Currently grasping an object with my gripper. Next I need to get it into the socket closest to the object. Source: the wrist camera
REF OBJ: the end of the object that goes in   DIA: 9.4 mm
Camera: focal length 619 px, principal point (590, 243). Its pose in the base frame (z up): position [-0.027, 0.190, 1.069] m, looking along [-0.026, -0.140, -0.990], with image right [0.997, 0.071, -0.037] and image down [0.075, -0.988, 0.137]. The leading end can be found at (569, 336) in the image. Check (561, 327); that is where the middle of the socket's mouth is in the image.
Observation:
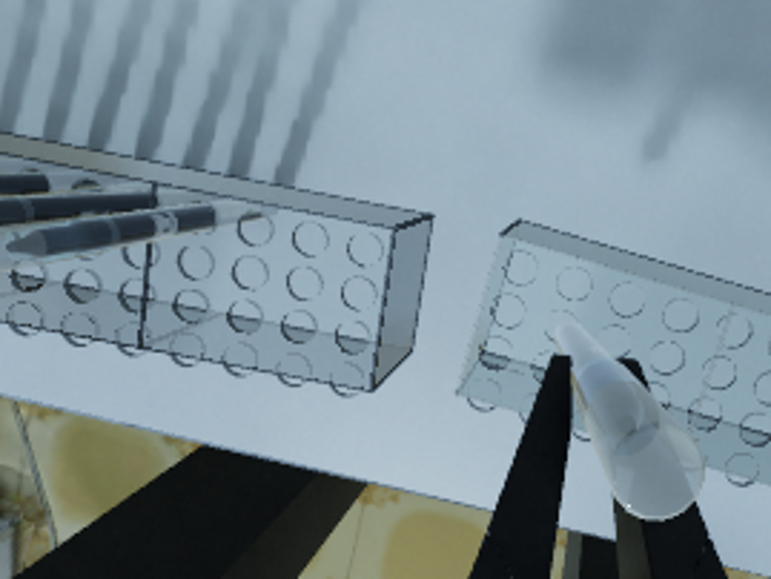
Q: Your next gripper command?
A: Swing the object's tail end 4.8° left and 12.3° away from the camera, pivoting on its leading end. Shift the object 3.3 mm left and 3.5 mm away from the camera. Then push it straight in.
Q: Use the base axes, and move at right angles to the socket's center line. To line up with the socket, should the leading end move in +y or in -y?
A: -y
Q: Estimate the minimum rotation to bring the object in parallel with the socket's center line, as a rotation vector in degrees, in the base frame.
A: [11, -7, 0]
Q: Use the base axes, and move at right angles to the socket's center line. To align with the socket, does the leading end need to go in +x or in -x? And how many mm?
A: -x, 3.9 mm
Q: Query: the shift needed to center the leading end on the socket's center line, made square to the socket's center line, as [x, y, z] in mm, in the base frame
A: [-3.9, -2.8, 0.0]
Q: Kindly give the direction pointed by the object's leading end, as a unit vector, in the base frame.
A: [-0.12, -0.19, -0.97]
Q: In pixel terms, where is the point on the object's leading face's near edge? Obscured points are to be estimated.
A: (573, 320)
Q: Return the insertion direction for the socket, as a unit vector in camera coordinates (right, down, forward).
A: [0.04, -0.14, 0.99]
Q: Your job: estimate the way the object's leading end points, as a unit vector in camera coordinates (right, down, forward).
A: [-0.10, 0.05, 0.99]
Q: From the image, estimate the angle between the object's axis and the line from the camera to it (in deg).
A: 7.0°
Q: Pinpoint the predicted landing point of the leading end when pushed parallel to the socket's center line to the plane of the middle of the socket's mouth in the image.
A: (573, 320)
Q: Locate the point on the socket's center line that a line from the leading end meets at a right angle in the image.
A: (555, 343)
